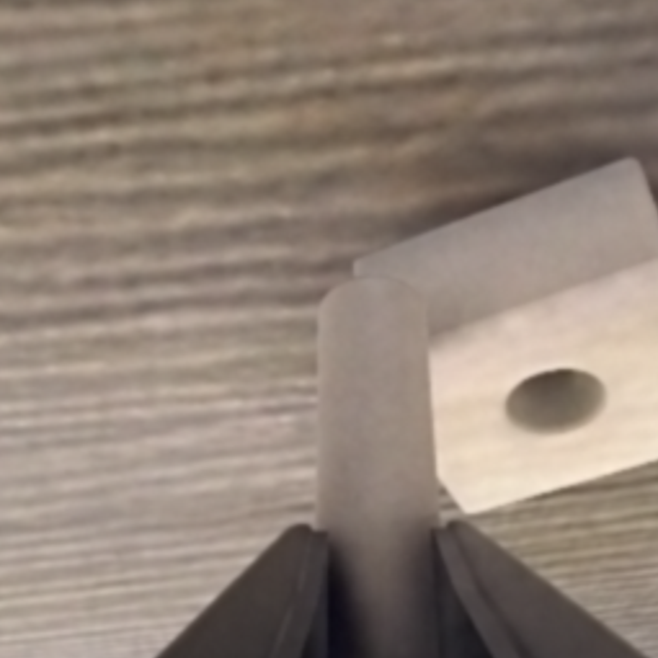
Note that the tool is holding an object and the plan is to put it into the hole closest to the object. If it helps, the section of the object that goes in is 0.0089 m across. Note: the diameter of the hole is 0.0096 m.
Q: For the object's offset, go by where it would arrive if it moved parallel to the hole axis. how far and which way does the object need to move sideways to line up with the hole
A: 15 mm right
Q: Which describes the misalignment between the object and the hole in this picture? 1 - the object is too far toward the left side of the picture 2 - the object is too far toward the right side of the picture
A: 1
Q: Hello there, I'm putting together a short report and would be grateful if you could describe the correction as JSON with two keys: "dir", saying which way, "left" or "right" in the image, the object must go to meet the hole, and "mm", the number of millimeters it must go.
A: {"dir": "right", "mm": 15}
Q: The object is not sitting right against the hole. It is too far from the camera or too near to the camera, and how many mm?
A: Too near to the camera, by 20 mm.
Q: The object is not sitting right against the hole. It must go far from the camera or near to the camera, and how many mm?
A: Far from the camera, by 20 mm.
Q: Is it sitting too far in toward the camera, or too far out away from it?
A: Too far in toward the camera
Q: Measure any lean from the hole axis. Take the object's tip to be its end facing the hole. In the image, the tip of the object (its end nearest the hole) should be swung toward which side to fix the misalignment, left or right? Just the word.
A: left
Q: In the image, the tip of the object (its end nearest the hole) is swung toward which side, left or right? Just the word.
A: right
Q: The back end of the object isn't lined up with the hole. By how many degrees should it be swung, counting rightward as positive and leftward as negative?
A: +2°
